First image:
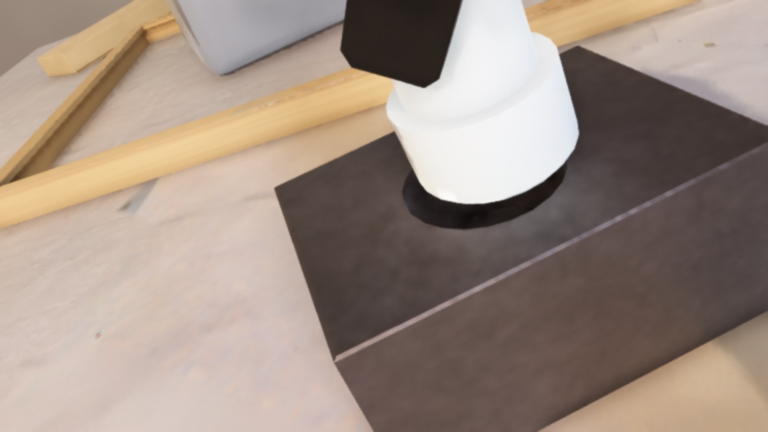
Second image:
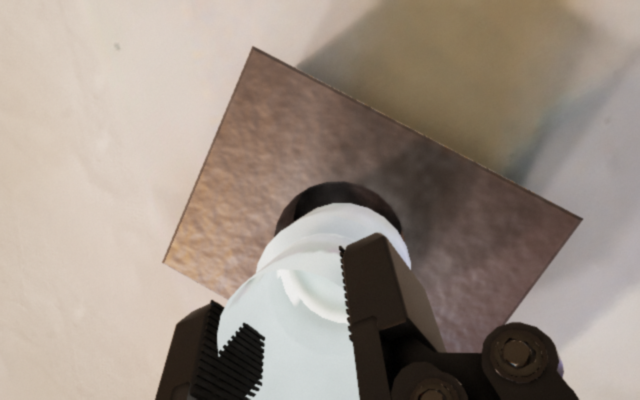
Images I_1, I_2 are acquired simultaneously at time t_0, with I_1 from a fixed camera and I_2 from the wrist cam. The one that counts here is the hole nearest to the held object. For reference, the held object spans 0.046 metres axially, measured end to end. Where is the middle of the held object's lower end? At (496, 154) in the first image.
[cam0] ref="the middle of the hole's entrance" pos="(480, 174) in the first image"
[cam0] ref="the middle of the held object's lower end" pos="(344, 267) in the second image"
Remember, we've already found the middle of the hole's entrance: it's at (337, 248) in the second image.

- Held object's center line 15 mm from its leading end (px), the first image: (476, 99)
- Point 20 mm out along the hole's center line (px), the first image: (459, 100)
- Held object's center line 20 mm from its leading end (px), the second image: (327, 296)
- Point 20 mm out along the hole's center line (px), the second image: (326, 275)
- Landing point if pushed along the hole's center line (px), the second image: (345, 261)
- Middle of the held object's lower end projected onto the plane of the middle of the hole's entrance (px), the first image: (500, 171)
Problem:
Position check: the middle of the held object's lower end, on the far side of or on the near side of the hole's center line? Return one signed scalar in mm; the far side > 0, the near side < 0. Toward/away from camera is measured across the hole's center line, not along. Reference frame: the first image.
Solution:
-1
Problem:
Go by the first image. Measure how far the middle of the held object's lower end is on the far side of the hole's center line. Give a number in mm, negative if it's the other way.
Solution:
-1
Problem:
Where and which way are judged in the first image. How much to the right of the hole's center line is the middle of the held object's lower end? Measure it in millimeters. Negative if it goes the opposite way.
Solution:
5
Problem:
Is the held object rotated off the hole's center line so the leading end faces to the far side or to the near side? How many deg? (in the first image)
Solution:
2° to the far side
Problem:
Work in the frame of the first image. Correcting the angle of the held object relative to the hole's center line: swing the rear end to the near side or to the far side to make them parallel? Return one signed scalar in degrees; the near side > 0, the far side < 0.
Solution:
-2
